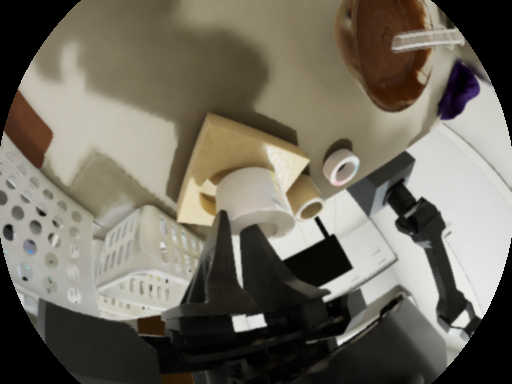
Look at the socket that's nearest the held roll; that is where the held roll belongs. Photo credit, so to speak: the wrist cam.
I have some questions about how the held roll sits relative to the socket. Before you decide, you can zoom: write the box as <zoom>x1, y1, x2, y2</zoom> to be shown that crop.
<zoom>140, 90, 320, 270</zoom>
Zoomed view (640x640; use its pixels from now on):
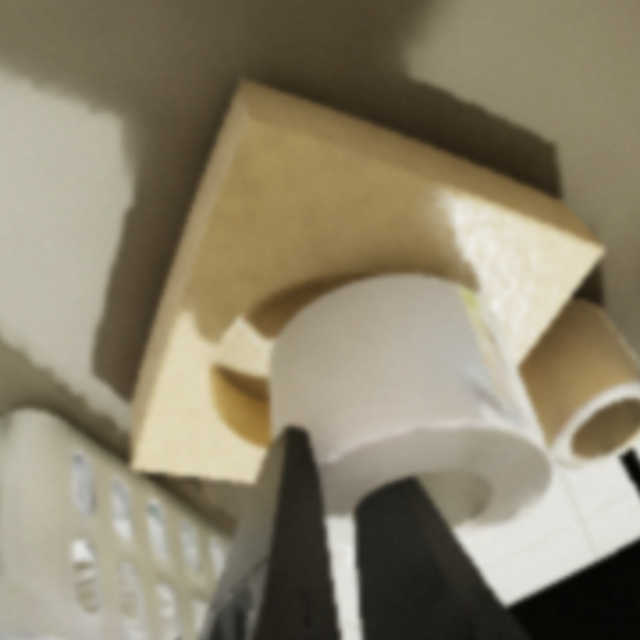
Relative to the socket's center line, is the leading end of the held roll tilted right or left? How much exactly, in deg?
Right, 6 deg
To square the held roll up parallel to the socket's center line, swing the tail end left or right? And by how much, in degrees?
Right, 6 deg
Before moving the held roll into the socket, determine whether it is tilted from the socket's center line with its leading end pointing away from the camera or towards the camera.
Towards
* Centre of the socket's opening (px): [333, 375]
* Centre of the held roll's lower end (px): [387, 365]
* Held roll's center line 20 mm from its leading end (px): [401, 429]
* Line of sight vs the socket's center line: 46 deg
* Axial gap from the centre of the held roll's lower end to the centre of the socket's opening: 3.4 mm
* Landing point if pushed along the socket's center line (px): [383, 356]
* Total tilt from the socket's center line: 6 deg
